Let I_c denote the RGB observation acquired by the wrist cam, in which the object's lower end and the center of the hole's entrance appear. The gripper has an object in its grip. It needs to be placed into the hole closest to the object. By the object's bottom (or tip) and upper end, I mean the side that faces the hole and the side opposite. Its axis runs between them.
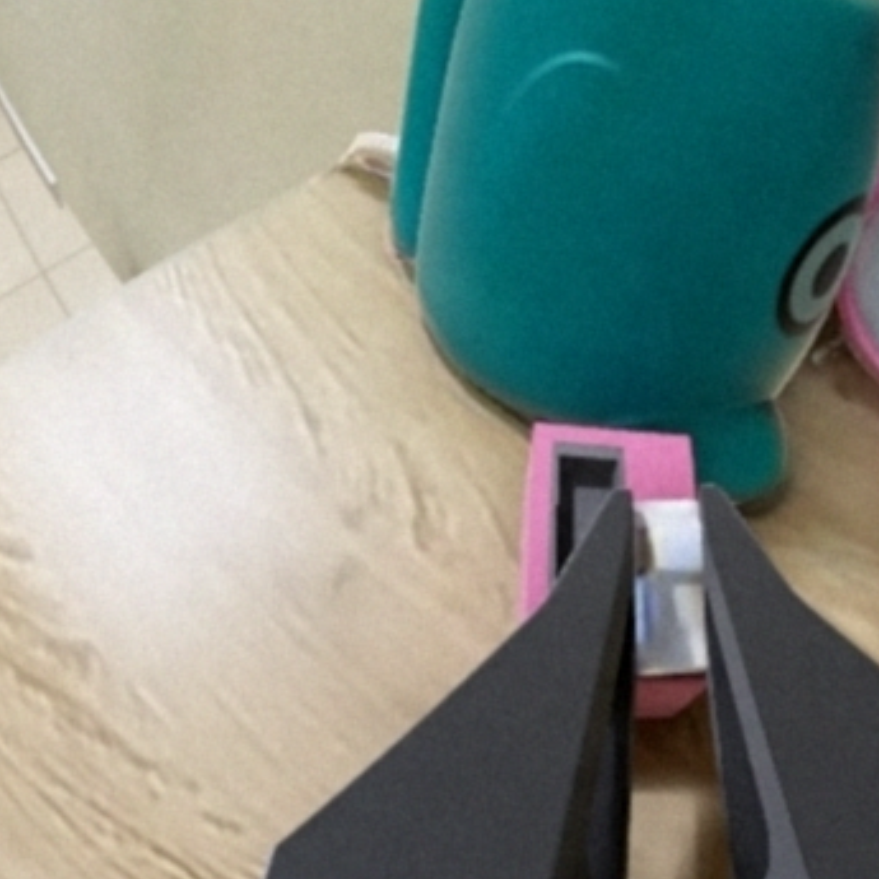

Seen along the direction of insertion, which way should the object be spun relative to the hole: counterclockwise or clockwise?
It should be spun clockwise.

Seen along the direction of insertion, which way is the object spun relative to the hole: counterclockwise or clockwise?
It's spun counterclockwise.

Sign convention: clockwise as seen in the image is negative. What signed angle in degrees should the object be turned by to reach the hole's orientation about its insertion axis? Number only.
-2.0

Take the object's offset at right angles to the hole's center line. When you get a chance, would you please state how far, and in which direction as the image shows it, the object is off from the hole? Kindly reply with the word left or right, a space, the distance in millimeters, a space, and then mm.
right 16.1 mm

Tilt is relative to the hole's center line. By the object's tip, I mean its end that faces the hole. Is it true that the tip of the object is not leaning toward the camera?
Yes

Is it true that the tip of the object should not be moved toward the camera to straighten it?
No

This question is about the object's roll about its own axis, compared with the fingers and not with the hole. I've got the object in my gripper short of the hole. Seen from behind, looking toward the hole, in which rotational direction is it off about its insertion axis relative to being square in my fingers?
Counter-clockwise

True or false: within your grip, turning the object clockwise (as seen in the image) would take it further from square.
False

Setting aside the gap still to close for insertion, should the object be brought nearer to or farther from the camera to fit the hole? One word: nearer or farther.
farther

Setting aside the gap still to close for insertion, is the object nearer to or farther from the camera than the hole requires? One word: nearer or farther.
nearer

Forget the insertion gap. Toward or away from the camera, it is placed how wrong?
Too much toward the camera
